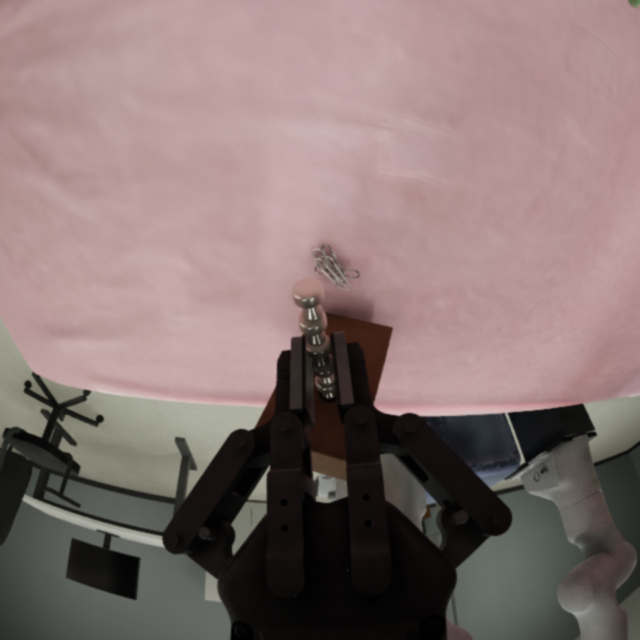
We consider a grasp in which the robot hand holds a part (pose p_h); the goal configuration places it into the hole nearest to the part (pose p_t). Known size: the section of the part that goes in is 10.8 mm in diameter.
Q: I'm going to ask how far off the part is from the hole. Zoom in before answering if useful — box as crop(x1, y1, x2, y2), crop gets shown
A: crop(280, 350, 380, 450)
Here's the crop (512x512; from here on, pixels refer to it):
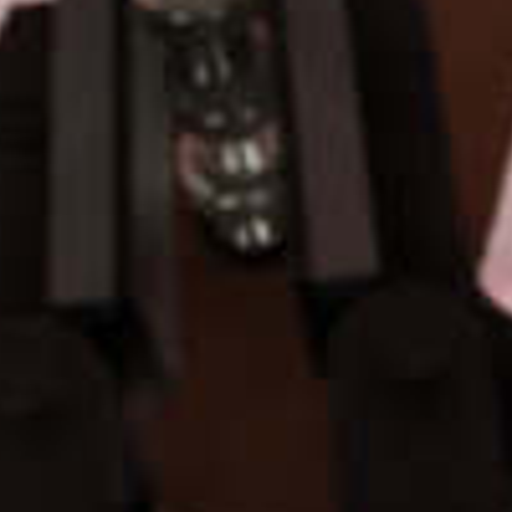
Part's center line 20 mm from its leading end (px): [230, 131]
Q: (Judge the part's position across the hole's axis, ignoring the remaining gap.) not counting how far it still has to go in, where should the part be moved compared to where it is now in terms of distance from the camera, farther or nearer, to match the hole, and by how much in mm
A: farther, 4.4 mm
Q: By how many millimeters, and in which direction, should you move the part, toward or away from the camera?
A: 4.4 mm away from the camera
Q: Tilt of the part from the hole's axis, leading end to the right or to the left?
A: Right
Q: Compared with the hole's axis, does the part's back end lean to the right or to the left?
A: Left
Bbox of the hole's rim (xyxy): [196, 165, 319, 266]
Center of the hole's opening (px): [257, 215]
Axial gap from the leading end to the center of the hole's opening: 5.3 mm
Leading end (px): [253, 221]
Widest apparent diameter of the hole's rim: 122 px
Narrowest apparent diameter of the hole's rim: 101 px
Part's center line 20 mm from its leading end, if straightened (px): [257, 114]
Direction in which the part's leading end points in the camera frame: [0.14, 0.64, 0.75]
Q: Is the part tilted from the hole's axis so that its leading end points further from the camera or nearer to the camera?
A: Further
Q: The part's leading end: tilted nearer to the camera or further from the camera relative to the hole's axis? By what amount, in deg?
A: 6 degrees further
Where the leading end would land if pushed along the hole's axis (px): [252, 246]
